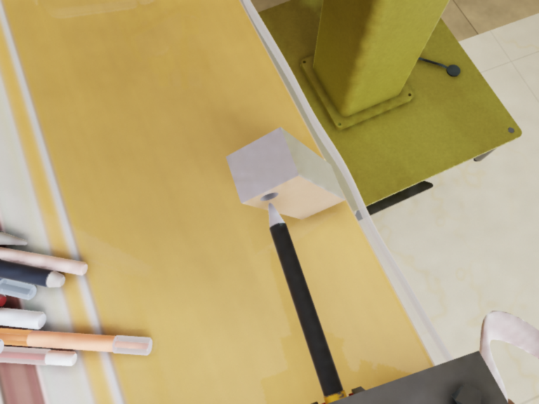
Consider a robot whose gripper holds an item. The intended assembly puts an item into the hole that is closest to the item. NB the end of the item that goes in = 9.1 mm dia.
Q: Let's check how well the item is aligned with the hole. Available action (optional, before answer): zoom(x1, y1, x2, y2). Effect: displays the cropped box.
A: zoom(230, 170, 330, 270)
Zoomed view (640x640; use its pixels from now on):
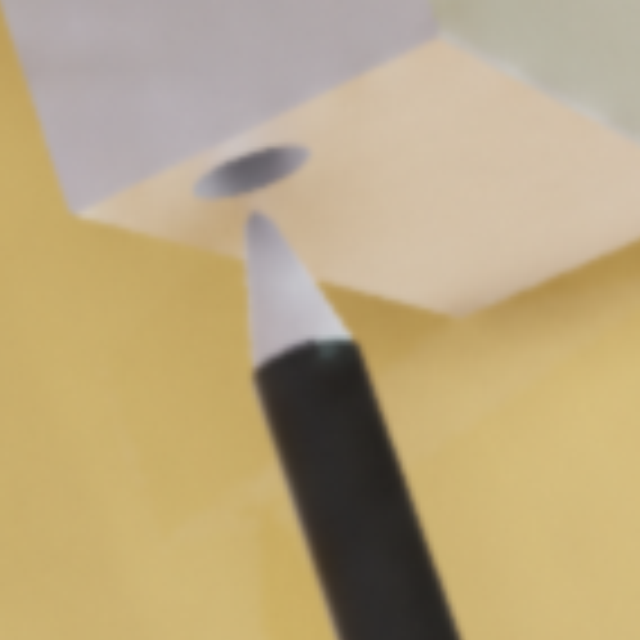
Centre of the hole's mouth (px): [251, 172]
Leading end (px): [254, 212]
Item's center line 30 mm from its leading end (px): [369, 553]
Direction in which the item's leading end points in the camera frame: [-0.30, -0.89, 0.35]
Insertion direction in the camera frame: [-0.32, -0.90, 0.29]

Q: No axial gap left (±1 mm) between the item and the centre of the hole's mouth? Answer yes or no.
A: Yes
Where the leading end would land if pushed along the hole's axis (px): [251, 204]

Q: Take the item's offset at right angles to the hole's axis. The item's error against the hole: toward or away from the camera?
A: Away

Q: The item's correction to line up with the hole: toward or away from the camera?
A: Toward

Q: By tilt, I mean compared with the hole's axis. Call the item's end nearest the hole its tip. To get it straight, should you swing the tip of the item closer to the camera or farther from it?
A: closer

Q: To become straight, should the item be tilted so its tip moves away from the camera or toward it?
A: It should be tilted so its tip moves toward the camera.
